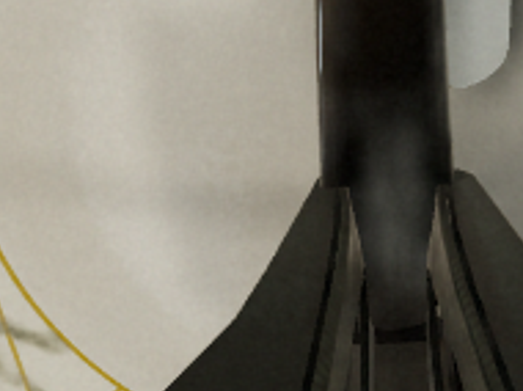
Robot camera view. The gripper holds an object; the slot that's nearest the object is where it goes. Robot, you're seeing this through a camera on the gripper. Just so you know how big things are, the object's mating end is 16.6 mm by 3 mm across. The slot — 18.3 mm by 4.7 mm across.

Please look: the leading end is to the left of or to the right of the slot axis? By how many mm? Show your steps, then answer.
Leading end at [394, 321], slot at [380, 331]
Gap along the axis ≈ 2.9 mm
Pushed straight in, it lands at [395, 335]
Its miss has a component of 14.2 px right
Scale that way ≈ 7.13 px/mm
Offset = 14.2 / 7.13 = 2.0 mm
So: right, 2.0 mm
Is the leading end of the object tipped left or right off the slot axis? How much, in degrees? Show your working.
Leading end at [394, 321]
30 mm back along its center line: [385, 150]
If it were straight, that would be at [383, 143]
The difference has a component of 0.9 px right
At about 8.62 px/mm, that's 0.9 / 8.62 = 0.1 mm
Its back end leans asin(0.1 / 30) = 0° that way
So: 0°
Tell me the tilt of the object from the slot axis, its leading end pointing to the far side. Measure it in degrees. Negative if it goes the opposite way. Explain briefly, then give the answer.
If it were straight, the object would be seen about 44° from end-on
It's seen about 41° from end-on
Its back end leans 44 - 41 = 3° to the near side, so its leading end points to the far side
So: 3
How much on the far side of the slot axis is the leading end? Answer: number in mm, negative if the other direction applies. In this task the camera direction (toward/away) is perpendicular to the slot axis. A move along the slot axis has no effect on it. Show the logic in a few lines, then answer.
Leading end at [394, 321], slot at [380, 331]
Gap along the axis ≈ 2.9 mm
Pushed straight in, it lands at [395, 335]
Its miss has a component of 4.6 px to the near side
Scale that way ≈ 5.06 px/mm
Offset = 4.6 / 5.06 = 0.9 mm
So: -0.9
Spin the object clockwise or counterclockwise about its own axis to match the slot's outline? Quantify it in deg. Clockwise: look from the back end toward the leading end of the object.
0°
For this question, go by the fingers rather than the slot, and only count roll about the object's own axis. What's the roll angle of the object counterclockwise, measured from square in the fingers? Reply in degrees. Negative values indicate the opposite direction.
-1
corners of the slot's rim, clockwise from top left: [316, 322], [444, 316], [447, 340], [315, 346]
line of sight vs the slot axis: 43°
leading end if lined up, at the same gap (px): [379, 317]
